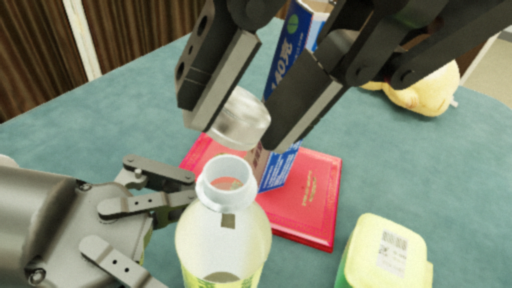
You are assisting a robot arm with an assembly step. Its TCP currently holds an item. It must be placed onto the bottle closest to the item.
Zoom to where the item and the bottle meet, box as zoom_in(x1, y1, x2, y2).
zoom_in(160, 50, 370, 260)
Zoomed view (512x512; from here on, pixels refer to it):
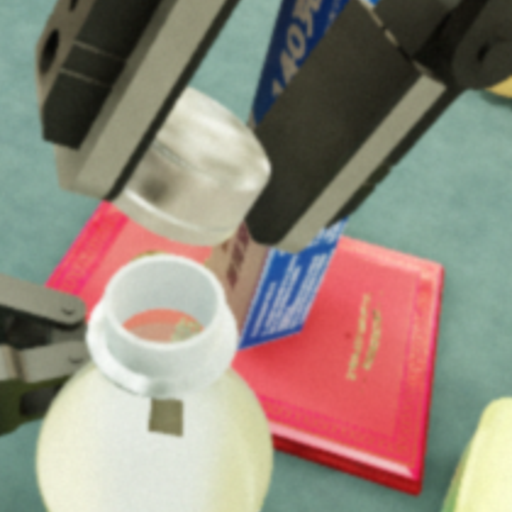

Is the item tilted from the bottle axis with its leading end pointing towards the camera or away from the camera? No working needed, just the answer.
Towards

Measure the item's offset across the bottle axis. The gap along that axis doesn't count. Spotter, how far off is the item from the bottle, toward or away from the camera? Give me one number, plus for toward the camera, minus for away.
+5 mm

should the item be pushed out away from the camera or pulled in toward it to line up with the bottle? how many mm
pushed out away from the camera, 5 mm

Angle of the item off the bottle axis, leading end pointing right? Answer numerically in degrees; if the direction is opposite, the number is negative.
-25.0

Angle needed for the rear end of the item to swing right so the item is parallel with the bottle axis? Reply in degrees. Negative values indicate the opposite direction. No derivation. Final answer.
-25.0

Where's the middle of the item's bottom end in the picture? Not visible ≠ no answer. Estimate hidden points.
[162, 185]

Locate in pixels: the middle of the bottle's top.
[165, 298]

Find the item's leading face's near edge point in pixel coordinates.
[164, 238]

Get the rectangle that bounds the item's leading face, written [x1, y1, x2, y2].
[83, 129, 235, 247]

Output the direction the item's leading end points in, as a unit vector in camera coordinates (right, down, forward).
[-0.52, 0.70, 0.49]

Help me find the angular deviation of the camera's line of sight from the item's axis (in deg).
60.3

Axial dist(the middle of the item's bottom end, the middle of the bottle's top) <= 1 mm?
No

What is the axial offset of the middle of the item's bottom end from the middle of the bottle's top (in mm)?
35

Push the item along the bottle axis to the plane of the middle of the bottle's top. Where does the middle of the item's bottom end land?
[155, 316]

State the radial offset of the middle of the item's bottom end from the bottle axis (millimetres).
5
